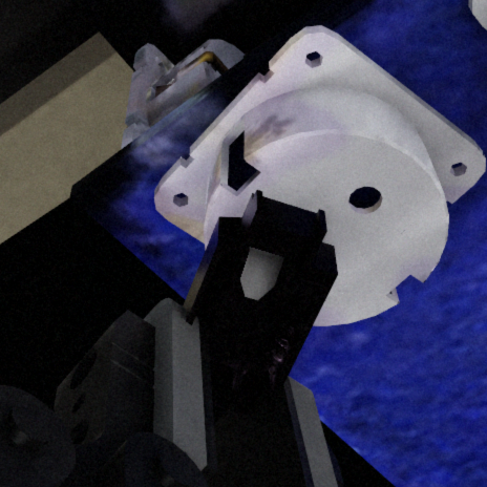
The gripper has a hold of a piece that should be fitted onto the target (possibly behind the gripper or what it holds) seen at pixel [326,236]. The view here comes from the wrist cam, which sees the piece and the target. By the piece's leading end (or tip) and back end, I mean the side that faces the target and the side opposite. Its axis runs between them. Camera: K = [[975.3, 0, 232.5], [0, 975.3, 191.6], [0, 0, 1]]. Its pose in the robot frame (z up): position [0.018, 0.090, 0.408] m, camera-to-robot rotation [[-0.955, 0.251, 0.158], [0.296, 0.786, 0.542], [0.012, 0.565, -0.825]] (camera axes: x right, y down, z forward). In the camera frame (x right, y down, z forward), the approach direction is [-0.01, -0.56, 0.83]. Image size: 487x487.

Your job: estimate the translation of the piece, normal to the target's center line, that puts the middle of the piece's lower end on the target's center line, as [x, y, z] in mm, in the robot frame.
[-12.0, 6.8, 0.0]
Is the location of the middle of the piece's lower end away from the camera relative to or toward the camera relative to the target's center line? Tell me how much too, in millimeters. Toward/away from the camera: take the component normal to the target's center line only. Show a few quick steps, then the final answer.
Leading end at (249, 293), target at (326, 236)
Gap along the axis ≈ 18.0 mm
Pushed straight on, it lands at (246, 223)
Its miss has a component of 21.0 px toward the camera
Scale that way ≈ 4.77 px/mm
Offset = 21.0 / 4.77 = 4.4 mm
Answer: Toward, 4.4 mm
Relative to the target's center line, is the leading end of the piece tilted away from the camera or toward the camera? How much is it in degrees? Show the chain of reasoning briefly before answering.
If it were straight, the piece would be seen about 40° from end-on
It's seen about 36° from end-on
Its back end leans 40 - 36 = 4° toward the camera, so its leading end points away from the camera
Answer: Away, 4 deg
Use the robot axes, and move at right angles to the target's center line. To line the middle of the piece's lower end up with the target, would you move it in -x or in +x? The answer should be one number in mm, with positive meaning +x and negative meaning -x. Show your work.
Move right ≈ 13.1 mm, along [-0.98, 0.19, 0.00]
Move away from the camera ≈ 4.4 mm, along [0.19, 0.98, 0.00]
x: 13.1 × -0.98 + 4.4 × 0.19 = -12.0 mm
Answer: -12.0
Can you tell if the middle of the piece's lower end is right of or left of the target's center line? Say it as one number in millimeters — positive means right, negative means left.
-13.1
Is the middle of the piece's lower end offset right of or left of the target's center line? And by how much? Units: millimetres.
Left, 13.1 mm
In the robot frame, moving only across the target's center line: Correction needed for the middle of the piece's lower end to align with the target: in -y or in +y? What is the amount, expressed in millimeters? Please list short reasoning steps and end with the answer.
Move right ≈ 13.1 mm, along [-0.98, 0.19, 0.00]
Move away from the camera ≈ 4.4 mm, along [0.19, 0.98, 0.00]
y: 13.1 × 0.19 + 4.4 × 0.98 = 6.8 mm
Answer: +y, 6.8 mm
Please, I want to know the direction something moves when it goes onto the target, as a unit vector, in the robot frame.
[0.00, 0.00, -1.00]
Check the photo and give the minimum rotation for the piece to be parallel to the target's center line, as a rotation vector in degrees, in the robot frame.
[-4, 0, 0]
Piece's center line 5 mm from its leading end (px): (249, 313)
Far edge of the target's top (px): (332, 328)
